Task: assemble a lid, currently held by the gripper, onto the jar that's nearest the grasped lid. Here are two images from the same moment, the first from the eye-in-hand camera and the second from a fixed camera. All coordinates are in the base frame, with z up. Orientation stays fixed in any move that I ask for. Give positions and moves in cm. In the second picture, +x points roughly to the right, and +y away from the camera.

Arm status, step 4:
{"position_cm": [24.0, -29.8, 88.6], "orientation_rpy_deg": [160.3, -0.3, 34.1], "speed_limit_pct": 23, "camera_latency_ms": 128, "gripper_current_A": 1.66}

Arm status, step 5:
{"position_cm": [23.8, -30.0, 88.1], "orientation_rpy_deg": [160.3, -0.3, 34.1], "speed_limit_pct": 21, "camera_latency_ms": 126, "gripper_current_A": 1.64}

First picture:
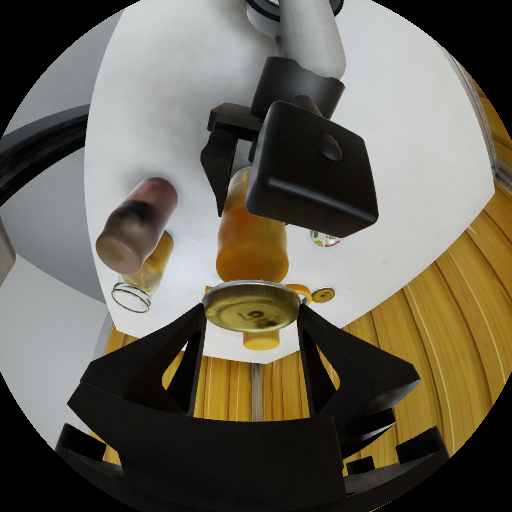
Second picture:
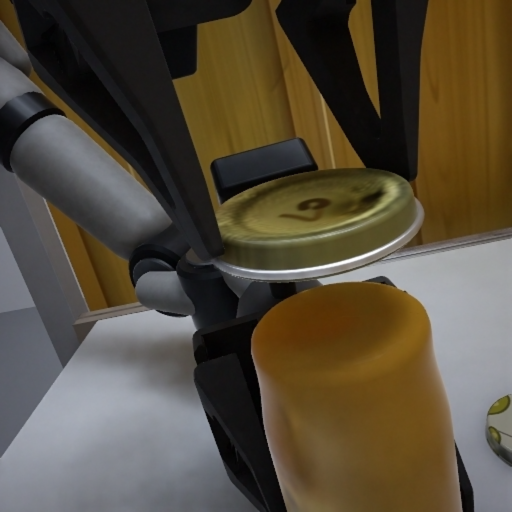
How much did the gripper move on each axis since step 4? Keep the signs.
[-0.2, -0.2, -0.5]

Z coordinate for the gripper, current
88.1
